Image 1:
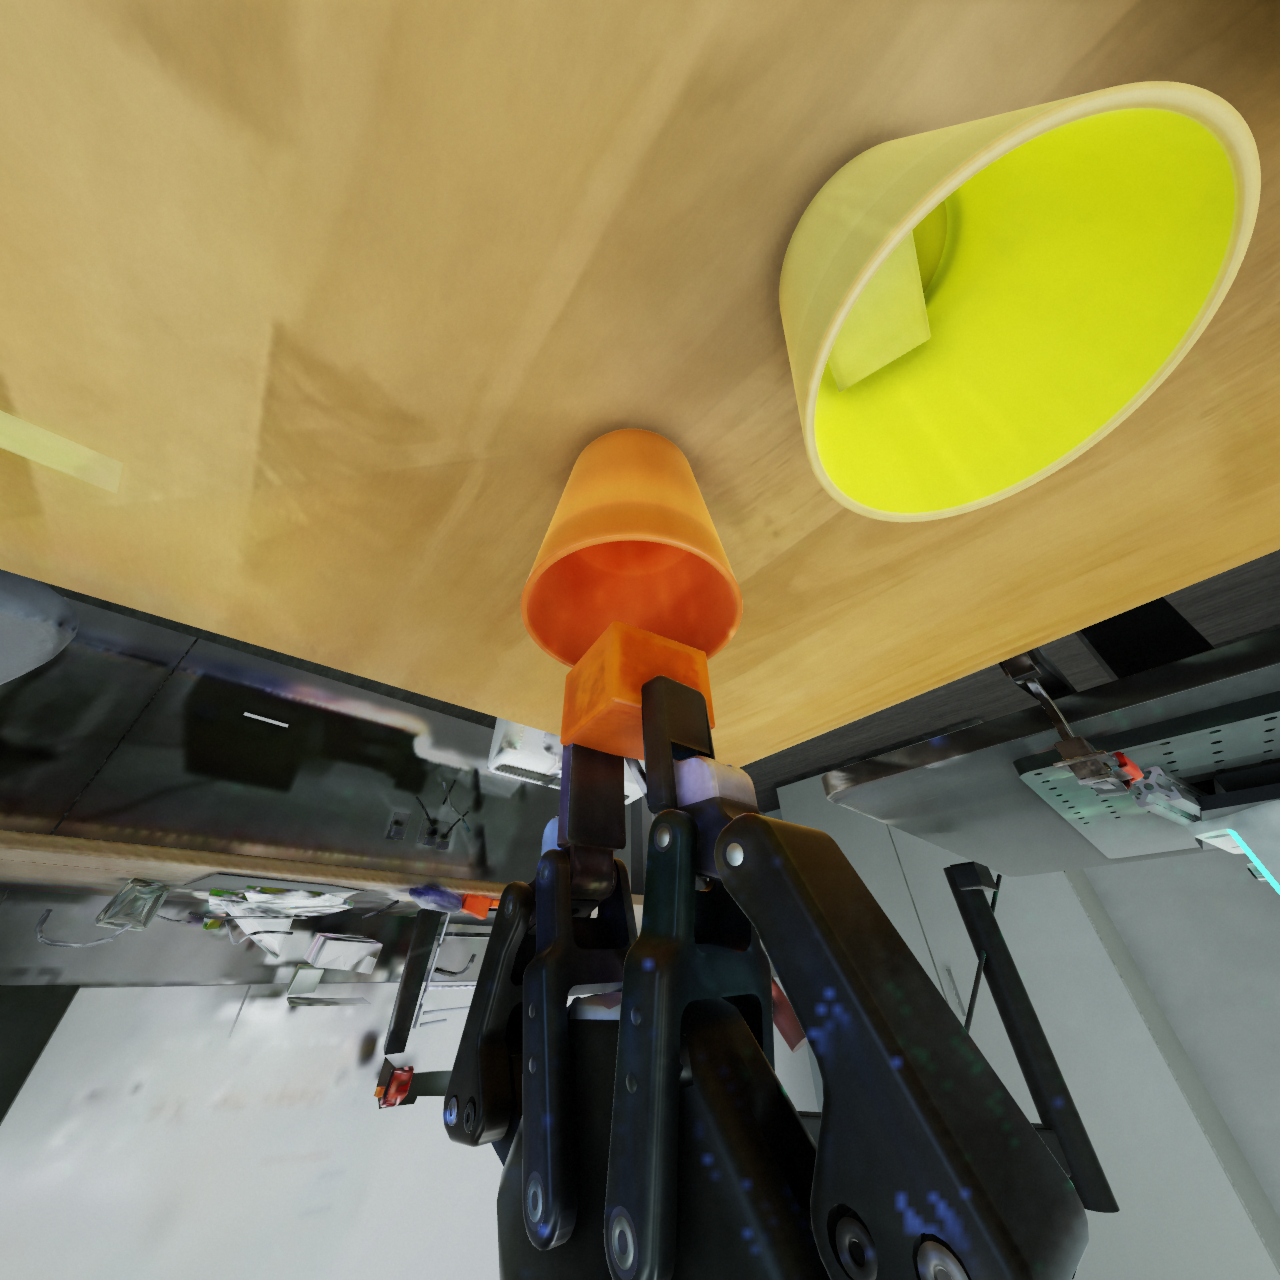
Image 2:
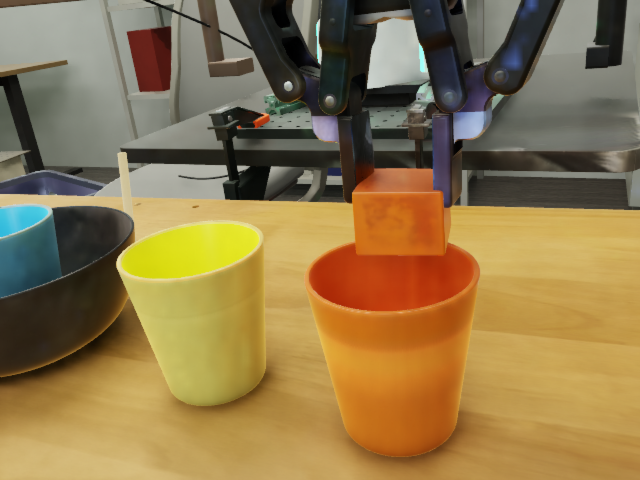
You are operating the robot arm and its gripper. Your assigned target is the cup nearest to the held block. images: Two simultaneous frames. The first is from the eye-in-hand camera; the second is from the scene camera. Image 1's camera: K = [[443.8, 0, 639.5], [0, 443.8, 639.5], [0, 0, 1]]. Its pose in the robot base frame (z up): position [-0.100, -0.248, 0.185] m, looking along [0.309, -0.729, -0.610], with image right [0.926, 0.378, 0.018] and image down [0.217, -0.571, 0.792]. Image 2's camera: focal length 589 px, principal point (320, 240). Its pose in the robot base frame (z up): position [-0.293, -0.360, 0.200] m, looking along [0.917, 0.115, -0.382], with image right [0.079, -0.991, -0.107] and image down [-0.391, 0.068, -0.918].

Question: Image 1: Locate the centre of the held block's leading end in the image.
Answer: (633, 663)
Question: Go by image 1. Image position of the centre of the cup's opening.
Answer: (632, 621)
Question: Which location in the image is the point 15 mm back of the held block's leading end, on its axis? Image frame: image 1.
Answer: (635, 701)
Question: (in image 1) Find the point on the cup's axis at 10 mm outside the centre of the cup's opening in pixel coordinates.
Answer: (632, 643)
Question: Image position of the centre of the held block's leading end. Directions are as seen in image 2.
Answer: (405, 240)
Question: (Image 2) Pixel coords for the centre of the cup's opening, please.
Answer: (390, 269)
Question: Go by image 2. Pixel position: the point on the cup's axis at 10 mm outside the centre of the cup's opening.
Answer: (388, 249)
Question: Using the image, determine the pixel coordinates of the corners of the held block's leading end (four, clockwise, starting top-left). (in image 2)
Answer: (370, 225), (451, 225), (446, 256), (355, 256)
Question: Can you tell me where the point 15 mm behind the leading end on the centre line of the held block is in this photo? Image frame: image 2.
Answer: (404, 207)
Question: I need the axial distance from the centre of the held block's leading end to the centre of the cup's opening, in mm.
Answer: 12.4
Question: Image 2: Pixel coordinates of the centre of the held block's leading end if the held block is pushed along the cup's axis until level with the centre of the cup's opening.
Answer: (407, 265)
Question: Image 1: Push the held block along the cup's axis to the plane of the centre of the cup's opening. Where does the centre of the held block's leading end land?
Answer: (633, 635)
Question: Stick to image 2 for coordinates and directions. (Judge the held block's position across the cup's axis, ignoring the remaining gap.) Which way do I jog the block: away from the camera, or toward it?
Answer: toward
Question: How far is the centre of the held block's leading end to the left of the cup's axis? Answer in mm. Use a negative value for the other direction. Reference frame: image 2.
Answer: -7.6
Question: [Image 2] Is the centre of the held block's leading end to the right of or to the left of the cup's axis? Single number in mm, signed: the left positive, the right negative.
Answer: -7.6
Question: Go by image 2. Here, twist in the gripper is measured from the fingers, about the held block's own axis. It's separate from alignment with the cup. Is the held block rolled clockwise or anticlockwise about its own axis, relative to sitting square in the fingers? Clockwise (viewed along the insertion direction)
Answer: anticlockwise
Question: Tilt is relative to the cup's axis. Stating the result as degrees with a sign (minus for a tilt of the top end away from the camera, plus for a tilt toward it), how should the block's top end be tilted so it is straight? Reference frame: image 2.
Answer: +2°
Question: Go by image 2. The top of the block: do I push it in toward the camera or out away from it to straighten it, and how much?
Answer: In toward the camera, 2 degrees
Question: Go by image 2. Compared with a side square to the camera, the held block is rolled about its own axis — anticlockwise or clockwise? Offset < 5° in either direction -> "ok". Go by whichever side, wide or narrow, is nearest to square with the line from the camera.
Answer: clockwise
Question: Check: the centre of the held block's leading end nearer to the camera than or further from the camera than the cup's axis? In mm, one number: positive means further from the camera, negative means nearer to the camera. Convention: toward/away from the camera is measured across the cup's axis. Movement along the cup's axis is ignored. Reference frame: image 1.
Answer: +8.4
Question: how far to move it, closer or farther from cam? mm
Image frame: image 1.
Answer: closer, 8.4 mm
